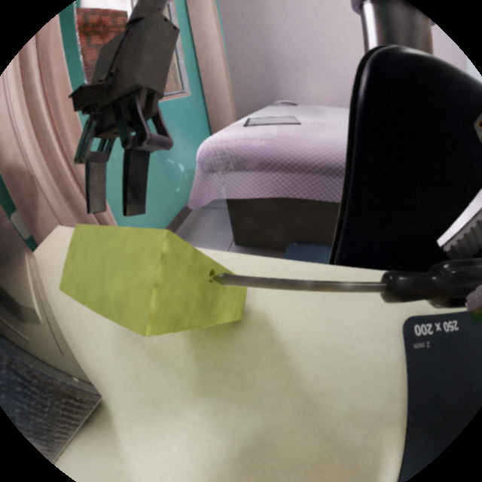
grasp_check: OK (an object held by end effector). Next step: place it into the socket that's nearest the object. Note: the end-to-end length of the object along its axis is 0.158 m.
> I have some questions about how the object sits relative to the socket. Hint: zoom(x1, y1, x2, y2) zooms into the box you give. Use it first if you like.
zoom(180, 220, 300, 340)
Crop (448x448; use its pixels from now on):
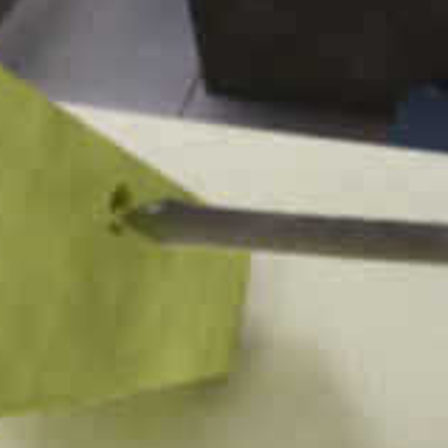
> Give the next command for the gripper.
Swing the object's tail end 3° down in the image and 3° closer to the camera, pivoting on its leading end. Shift the object 0.8 mm up in the image and 10.2 mm farther from the camera. Then slide it straight in.
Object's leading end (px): (96, 214)
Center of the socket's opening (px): (119, 209)
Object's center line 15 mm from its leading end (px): (253, 230)
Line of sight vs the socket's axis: 68°
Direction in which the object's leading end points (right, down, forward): [-0.98, -0.05, 0.20]
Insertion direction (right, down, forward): [-0.96, -0.08, 0.27]
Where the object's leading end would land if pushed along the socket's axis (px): (78, 211)
